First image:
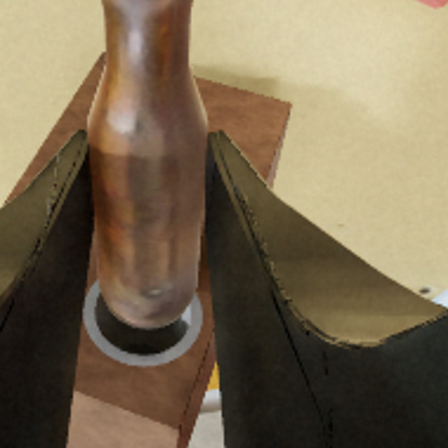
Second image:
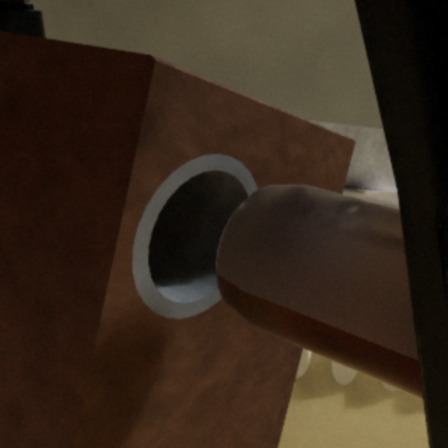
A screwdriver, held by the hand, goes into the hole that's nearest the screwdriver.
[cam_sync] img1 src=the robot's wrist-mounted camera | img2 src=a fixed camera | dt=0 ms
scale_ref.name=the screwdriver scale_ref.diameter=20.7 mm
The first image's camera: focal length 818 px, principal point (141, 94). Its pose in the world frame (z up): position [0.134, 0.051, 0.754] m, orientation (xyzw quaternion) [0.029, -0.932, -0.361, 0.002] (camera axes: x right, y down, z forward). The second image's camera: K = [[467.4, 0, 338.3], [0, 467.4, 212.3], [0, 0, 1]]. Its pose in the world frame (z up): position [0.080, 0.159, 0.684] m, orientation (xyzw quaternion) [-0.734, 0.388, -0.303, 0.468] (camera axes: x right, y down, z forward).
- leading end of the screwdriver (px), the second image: (251, 244)
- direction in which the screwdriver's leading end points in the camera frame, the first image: [0.01, 0.75, 0.67]
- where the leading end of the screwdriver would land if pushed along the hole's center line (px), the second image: (202, 226)
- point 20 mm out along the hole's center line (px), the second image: (312, 278)
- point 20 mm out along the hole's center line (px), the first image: (147, 257)
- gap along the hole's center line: 9.7 mm
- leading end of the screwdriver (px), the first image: (147, 295)

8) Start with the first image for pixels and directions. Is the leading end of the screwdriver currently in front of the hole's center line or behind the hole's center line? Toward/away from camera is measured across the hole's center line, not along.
in front

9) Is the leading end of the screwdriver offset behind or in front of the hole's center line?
in front
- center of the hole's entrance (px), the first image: (142, 311)

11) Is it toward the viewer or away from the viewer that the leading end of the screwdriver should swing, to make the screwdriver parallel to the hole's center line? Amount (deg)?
0 degrees

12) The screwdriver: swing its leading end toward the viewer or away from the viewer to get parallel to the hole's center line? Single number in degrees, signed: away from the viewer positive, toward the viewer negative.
0
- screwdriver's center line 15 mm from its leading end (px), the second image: (343, 276)
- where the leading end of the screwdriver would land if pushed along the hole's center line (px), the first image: (145, 320)

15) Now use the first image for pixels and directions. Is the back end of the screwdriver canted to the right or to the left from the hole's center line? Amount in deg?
left, 3 degrees
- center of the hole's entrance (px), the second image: (206, 237)
